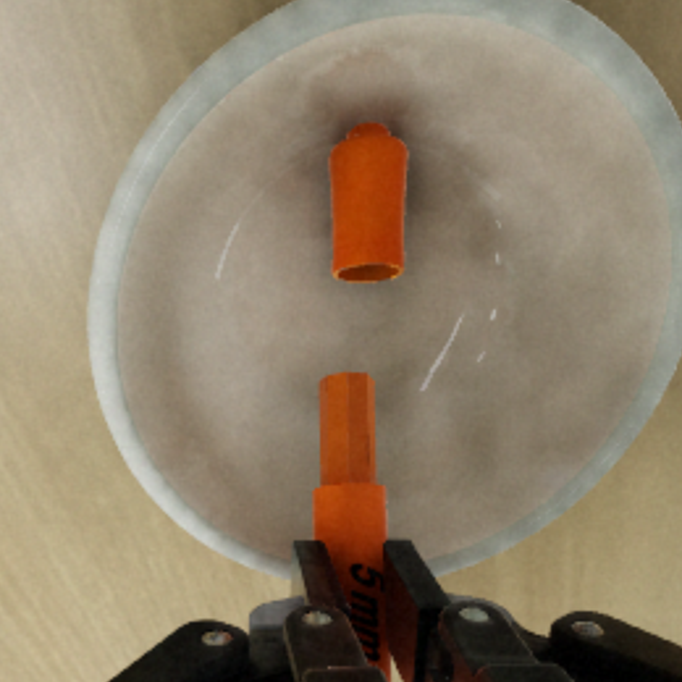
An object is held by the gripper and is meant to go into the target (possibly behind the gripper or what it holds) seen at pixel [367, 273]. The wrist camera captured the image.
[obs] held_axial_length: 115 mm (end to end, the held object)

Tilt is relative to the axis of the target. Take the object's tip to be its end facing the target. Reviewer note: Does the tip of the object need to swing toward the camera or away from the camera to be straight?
The tip needs to swing 11° toward the camera.
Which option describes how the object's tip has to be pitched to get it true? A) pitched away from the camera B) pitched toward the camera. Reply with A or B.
B
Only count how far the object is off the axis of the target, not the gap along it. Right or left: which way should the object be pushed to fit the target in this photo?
It should be pushed to the right.
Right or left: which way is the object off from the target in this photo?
It's off to the left.
